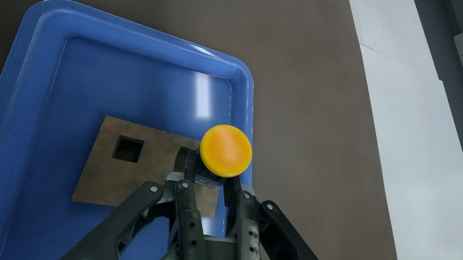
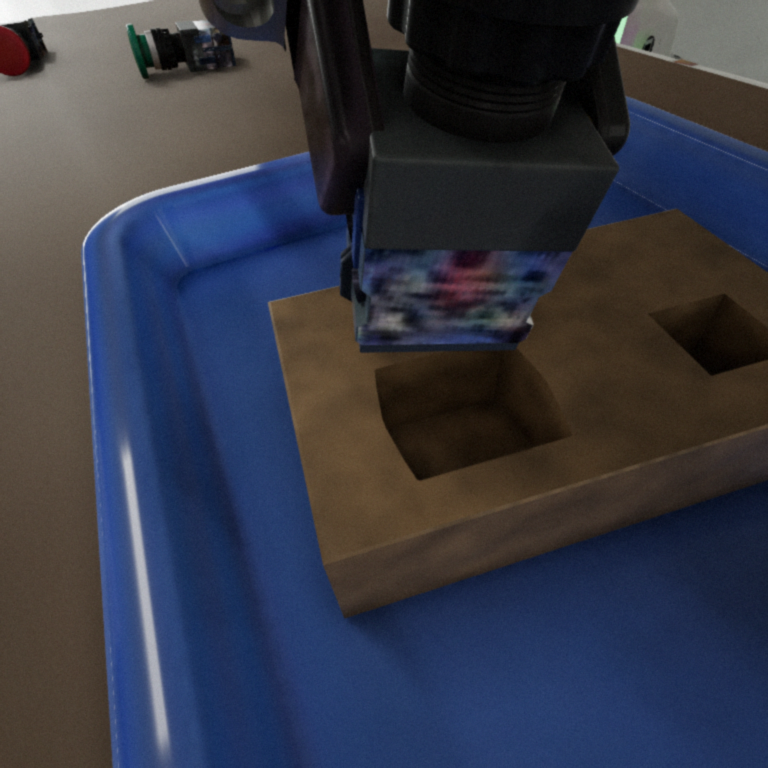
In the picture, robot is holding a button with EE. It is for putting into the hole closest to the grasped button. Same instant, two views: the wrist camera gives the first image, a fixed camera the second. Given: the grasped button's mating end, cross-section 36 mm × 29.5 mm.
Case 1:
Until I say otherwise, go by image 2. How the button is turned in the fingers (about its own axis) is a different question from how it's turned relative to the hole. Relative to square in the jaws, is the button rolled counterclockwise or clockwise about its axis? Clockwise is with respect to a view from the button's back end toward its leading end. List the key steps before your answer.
Across its leading end, its midline runs from (342, 297) to (509, 297)
Square in the fingers, that would run from (344, 309) to (505, 287)
So it's rolled about 10° clockwise
Final answer: Clockwise
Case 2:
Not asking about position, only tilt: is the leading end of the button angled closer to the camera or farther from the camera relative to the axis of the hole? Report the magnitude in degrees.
6 degrees farther
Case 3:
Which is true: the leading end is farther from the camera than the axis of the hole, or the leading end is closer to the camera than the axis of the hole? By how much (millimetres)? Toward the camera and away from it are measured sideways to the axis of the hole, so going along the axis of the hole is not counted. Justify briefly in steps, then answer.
Image 2: leading end at (428, 297), hole at (466, 400)
Image 1: leading end at (203, 171), hole at (192, 163)
Let g be the gap along the axis, d the offset away from image 2's camera, and s the offset to the right in image 2
s ≈ -9.2 mm
In image 2 it looks 20.0 mm out along the axis: 0.64 g + 0.76 d + 0.05 s = 20.0
In image 1 it looks 10.3 mm out along the axis: 0.25 g - 0.67 d - 0.69 s = 10.3
Solving: g = 27.0 mm, d = 4.2 mm
Final answer: 4.2 mm farther
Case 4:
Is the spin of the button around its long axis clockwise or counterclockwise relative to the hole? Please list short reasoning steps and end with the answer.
Across its leading end, its midline runs from (342, 297) to (509, 297)
Matched to the hole, that would run from (344, 309) to (505, 287)
So it's rolled about 10° clockwise
Final answer: Clockwise
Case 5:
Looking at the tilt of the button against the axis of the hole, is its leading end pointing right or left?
Left
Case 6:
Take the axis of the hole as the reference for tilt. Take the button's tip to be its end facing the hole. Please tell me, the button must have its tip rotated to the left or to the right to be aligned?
To the right.
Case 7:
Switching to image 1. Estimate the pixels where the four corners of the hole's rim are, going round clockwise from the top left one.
(179, 145), (211, 153), (205, 181), (171, 174)
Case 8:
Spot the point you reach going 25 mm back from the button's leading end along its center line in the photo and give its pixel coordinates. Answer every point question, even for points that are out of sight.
(209, 165)
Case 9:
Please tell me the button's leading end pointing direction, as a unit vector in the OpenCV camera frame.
[-0.35, 0.39, 0.85]
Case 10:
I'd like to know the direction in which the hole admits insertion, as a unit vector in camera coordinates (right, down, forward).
[-0.44, 0.20, 0.88]
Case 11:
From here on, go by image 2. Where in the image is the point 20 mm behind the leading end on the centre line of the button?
(449, 214)
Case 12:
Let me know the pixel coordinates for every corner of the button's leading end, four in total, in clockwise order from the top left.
(338, 250), (494, 252), (527, 350), (347, 353)
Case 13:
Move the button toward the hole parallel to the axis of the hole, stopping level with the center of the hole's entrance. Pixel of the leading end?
(428, 385)
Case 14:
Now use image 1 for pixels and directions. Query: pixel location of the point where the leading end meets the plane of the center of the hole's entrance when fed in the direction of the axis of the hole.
(196, 171)
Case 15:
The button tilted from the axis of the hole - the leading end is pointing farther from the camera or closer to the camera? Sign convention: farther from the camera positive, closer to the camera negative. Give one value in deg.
4
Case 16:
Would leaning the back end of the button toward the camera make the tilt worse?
Yes
